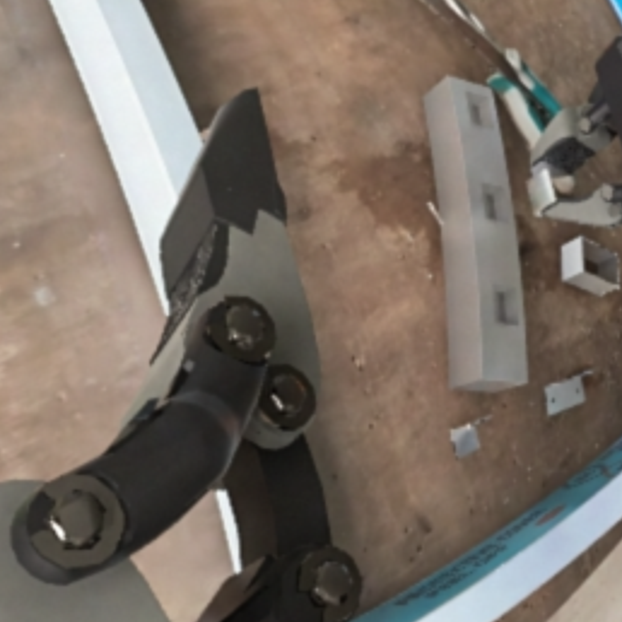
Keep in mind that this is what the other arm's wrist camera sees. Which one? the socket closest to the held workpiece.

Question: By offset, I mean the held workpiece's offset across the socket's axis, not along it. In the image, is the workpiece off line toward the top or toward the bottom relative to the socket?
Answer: Toward the bottom
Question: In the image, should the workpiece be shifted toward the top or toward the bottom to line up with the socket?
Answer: Toward the top
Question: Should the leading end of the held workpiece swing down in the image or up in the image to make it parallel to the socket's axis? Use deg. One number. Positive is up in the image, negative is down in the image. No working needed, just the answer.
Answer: 1
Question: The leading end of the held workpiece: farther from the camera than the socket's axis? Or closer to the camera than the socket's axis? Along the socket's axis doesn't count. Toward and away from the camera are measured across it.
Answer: Farther
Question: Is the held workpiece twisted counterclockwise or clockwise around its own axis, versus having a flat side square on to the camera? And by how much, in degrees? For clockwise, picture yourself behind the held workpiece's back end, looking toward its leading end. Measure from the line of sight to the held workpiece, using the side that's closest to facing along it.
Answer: Unclear from this view: probably between 33° clockwise and 6° clockwise. A closer look or another angle would help.
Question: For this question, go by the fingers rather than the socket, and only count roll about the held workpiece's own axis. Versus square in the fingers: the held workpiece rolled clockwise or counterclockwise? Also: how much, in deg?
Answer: Can't tell exactly from this view: probably between 20° clockwise and 8° counterclockwise. A closer look or another angle would help.
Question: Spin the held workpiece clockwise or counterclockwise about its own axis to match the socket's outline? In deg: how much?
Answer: Can't tell exactly from this view: somewhere between 31° clockwise and 3° clockwise. A closer look or another angle would help.
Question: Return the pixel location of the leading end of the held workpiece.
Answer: (540, 198)
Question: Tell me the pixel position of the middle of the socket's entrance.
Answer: (495, 202)
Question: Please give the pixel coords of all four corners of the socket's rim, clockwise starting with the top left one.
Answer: (480, 182), (504, 187), (509, 223), (485, 218)
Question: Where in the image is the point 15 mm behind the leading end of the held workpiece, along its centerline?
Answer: (555, 188)
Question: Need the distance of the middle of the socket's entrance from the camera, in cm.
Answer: 54.3 cm
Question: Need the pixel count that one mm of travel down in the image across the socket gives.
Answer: 1.6
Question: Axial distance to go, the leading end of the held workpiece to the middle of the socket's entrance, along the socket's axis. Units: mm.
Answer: 28 mm
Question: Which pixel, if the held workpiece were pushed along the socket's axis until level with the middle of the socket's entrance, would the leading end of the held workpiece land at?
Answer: (511, 215)
